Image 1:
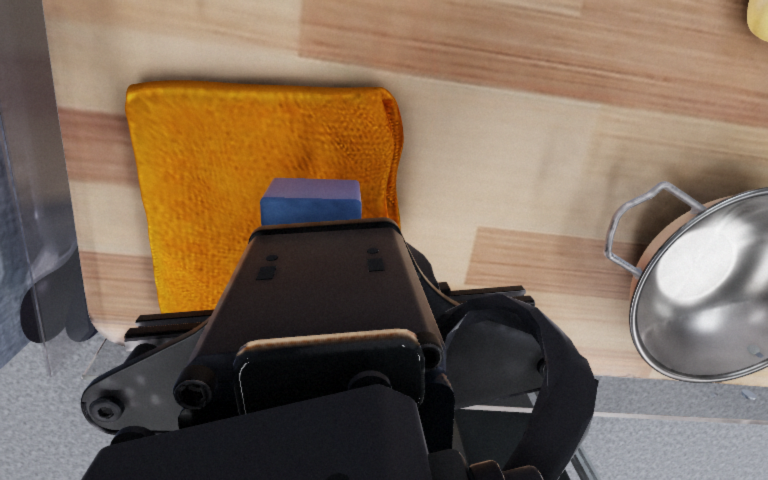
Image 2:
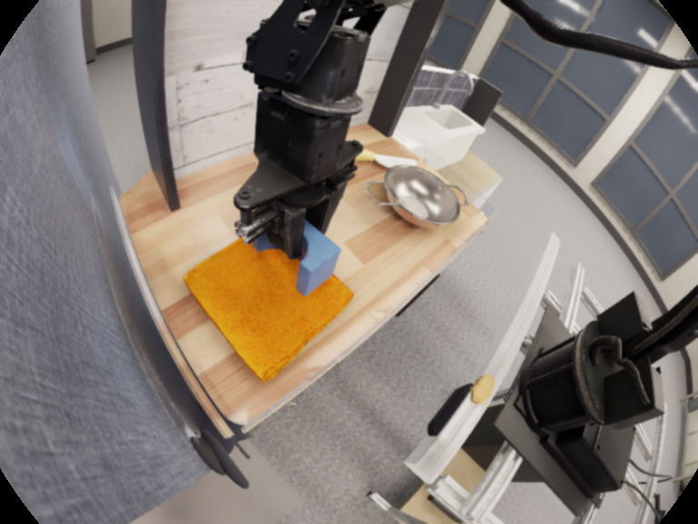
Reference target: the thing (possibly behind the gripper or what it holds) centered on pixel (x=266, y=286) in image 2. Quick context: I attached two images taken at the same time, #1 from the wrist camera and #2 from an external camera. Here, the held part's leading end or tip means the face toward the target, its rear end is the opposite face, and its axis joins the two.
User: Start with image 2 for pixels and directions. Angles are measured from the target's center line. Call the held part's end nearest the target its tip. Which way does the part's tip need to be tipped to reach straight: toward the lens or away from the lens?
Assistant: Away from the lens, by 4°.
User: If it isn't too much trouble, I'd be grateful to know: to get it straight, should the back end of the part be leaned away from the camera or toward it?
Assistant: Toward
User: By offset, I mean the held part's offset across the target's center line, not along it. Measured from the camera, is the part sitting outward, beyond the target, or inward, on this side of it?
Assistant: Outward
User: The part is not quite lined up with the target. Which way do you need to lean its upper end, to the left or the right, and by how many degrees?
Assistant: To the right, 2°
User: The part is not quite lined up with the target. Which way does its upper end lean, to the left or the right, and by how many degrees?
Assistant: To the left, 2°
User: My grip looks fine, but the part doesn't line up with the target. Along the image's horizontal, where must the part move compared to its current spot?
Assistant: To the left of it.
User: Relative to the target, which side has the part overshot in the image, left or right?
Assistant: Right
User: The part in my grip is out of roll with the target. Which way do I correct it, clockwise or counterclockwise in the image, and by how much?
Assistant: Counterclockwise, by 2°.
